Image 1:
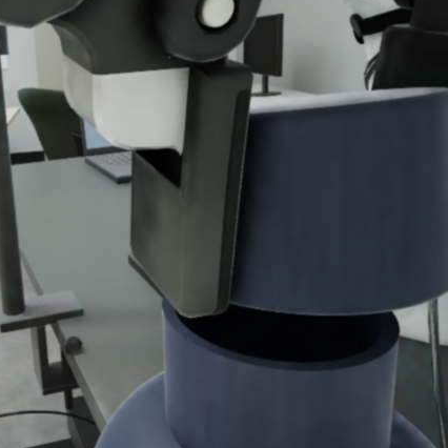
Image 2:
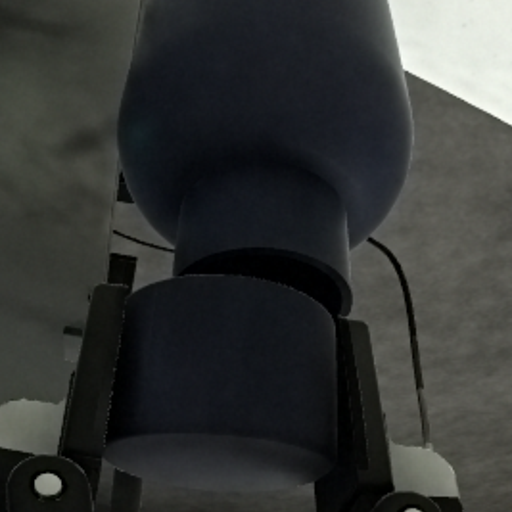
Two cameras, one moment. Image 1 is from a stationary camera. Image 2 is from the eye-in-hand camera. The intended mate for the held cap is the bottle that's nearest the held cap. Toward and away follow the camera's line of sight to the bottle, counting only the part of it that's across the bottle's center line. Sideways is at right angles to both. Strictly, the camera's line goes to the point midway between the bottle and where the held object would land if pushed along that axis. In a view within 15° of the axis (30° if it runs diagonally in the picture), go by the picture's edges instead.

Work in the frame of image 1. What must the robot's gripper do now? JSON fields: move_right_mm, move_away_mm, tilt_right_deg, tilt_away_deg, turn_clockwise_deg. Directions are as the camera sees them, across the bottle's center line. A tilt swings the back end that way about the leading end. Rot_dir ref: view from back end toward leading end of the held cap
{"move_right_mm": -4.8, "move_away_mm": -4.7, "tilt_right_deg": 4, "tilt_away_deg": -5, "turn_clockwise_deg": 0}
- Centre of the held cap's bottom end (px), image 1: (303, 266)
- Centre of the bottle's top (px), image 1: (271, 306)
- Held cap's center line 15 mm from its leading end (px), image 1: (298, 181)
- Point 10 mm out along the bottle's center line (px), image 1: (272, 252)
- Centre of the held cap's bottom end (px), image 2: (225, 326)
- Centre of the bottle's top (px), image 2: (260, 304)
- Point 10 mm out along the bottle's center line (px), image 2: (259, 347)
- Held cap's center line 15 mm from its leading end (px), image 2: (221, 398)
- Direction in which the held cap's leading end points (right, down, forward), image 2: [0.02, -0.79, 0.62]
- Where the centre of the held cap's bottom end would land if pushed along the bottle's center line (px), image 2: (227, 301)
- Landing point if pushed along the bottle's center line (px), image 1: (301, 297)
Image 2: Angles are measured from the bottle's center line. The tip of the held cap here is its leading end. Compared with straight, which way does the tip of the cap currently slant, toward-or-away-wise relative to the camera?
Toward the camera
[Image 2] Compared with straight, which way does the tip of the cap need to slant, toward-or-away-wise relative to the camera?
Away from the camera
